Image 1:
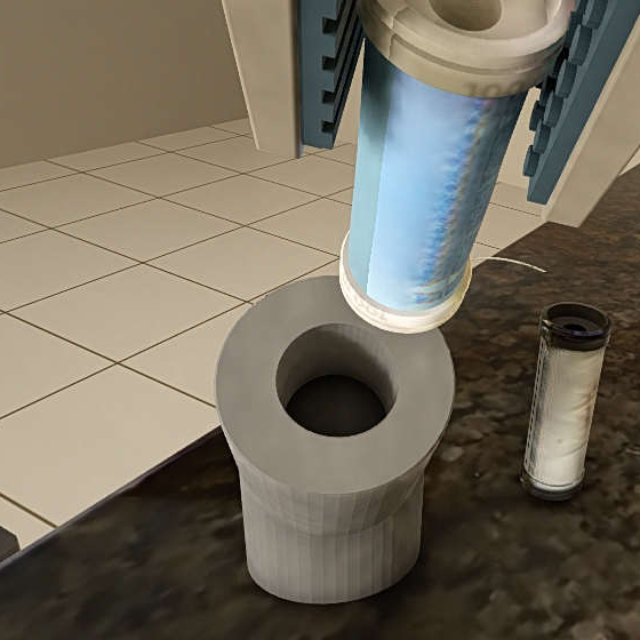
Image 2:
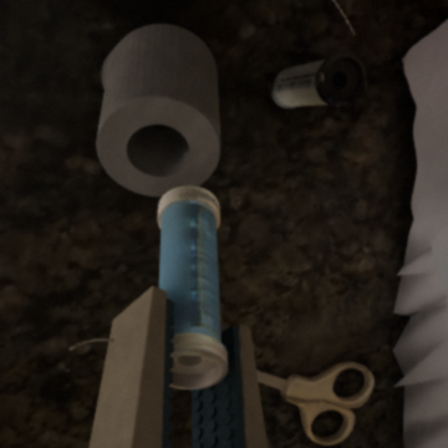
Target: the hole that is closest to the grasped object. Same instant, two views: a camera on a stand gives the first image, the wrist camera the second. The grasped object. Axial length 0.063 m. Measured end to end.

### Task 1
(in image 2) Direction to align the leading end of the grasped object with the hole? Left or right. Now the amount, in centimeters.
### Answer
left, 1.1 cm
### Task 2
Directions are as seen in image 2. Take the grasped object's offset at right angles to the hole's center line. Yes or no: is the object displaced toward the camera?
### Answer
Yes
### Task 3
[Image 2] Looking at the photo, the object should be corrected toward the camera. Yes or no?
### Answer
No
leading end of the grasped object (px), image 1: [404, 277]
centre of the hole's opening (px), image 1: [339, 378]
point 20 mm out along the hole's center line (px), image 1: [342, 338]
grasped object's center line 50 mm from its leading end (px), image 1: [453, 52]
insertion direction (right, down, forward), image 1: [-0.23, 0.40, 0.89]
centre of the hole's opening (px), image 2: [158, 151]
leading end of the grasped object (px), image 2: [189, 208]
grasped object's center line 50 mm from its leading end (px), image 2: [189, 337]
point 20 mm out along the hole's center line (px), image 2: [156, 189]
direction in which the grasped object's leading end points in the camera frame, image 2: [0.01, -0.80, 0.60]
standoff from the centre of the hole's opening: 3.1 cm
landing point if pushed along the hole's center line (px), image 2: [189, 148]
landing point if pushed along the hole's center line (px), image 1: [388, 348]
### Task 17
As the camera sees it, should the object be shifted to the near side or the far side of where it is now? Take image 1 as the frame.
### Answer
the near side
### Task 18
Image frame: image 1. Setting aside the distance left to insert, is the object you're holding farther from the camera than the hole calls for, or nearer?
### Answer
Farther
